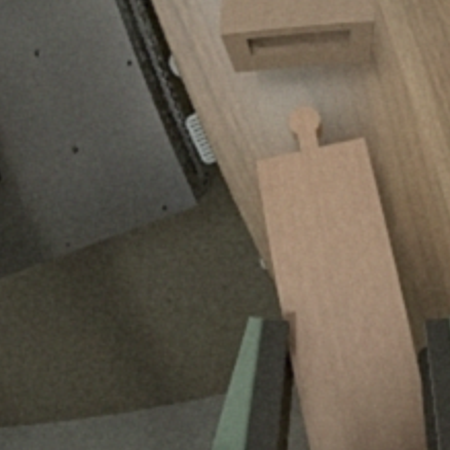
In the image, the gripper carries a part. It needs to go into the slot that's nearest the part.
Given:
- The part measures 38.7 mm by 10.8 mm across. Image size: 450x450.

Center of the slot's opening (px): [299, 42]
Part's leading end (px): [303, 112]
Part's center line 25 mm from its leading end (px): [315, 175]
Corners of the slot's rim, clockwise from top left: [246, 38], [350, 29], [350, 47], [251, 56]
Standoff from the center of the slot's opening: 31 mm
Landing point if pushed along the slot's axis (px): [298, 42]
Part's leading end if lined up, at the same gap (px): [303, 112]

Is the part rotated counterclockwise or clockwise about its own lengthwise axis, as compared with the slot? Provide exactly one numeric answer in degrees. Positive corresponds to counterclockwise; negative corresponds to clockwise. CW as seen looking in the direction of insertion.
3

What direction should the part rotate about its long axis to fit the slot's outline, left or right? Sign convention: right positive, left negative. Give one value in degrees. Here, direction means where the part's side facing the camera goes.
3

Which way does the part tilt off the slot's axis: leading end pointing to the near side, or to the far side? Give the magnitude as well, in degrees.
1° to the far side

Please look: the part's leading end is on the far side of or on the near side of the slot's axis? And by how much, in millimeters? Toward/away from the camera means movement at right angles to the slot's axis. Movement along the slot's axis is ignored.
0 mm

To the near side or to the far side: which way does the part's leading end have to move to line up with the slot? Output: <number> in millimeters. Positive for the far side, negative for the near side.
0

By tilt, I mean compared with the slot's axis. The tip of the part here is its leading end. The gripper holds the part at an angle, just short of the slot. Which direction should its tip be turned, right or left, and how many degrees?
Right, 7 degrees

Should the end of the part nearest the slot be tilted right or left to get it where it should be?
right

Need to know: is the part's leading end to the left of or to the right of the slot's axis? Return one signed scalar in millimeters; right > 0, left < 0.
0

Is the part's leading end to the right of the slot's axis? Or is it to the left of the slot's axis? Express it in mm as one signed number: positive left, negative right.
0
